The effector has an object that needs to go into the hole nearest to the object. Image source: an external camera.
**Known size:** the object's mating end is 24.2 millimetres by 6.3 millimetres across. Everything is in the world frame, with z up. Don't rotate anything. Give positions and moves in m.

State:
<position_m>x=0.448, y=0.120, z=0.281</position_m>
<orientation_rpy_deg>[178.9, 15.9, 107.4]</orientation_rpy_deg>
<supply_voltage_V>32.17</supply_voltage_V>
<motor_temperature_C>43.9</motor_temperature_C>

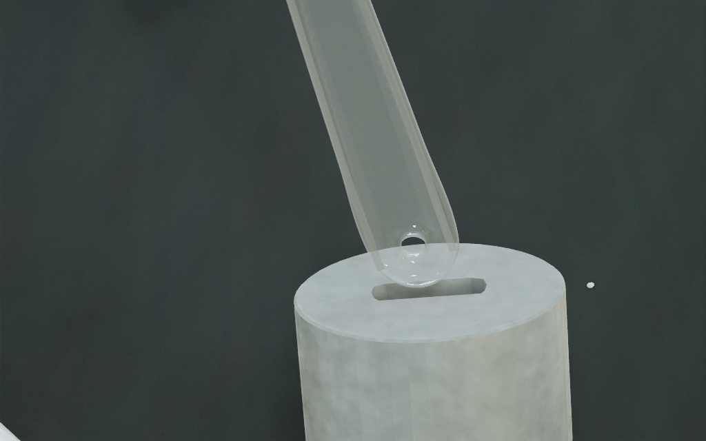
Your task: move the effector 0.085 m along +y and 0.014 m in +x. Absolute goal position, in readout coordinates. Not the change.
x=0.462, y=0.205, z=0.281
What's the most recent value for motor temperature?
43.9 C
